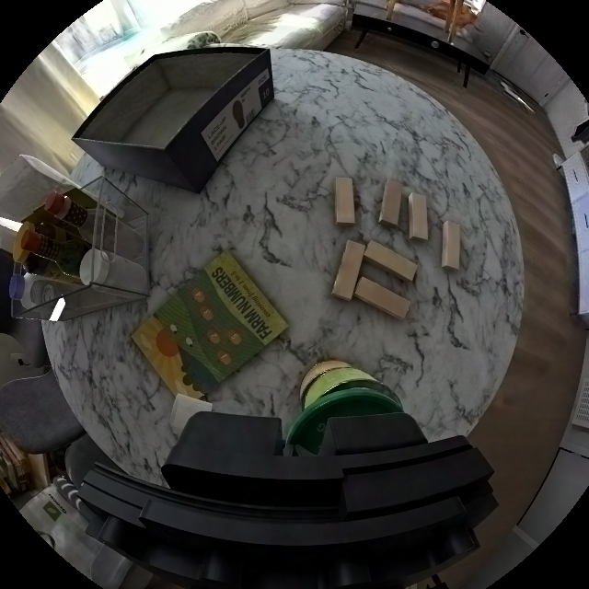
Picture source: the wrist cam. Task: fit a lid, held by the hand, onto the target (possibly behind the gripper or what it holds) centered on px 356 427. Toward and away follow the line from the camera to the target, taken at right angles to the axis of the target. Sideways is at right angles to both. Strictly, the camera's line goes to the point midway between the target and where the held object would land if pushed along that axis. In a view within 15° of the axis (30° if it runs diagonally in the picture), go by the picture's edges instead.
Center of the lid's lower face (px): [349, 446]
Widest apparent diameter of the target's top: 103 px
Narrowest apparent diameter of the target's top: 87 px
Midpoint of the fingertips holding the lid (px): [293, 449]
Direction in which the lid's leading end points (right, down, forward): [0.00, 0.09, 1.00]
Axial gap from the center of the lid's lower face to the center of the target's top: 32.2 mm
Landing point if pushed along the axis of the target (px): [342, 428]
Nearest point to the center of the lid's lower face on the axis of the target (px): [366, 444]
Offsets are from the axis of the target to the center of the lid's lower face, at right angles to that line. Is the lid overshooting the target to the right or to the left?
left
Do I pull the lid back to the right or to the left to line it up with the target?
right
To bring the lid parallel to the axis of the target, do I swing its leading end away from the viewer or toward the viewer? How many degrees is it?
Away, 3°
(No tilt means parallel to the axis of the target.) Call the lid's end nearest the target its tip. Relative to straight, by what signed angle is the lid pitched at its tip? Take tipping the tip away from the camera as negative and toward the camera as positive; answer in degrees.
+3°
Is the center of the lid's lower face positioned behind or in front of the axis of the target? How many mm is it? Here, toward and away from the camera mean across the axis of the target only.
In front, 5.3 mm
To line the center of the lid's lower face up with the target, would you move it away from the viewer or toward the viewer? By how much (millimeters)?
Away, 5.3 mm
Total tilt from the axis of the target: 3°
